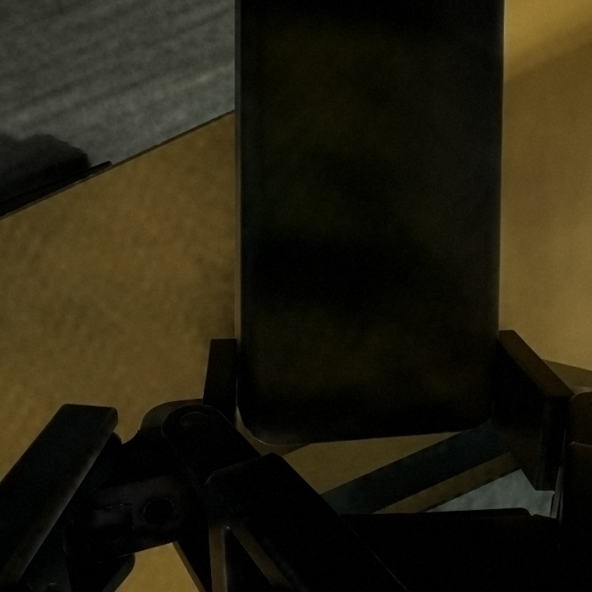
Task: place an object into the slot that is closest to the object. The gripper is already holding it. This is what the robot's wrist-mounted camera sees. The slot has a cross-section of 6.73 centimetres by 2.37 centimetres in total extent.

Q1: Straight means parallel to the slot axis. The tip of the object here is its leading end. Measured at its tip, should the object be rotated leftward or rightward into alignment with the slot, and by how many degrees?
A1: Rightward, 20°
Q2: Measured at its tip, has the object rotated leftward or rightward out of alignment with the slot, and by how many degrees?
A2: Leftward, 20°
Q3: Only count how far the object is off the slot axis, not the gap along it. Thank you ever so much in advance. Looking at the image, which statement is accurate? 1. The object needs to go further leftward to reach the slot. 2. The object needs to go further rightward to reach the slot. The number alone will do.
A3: 2
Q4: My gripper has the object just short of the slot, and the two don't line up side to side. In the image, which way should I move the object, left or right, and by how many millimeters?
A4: Right, 8.6 mm
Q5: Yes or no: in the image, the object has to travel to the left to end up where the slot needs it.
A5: No
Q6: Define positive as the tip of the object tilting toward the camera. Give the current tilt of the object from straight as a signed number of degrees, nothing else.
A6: -2
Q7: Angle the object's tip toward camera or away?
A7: toward
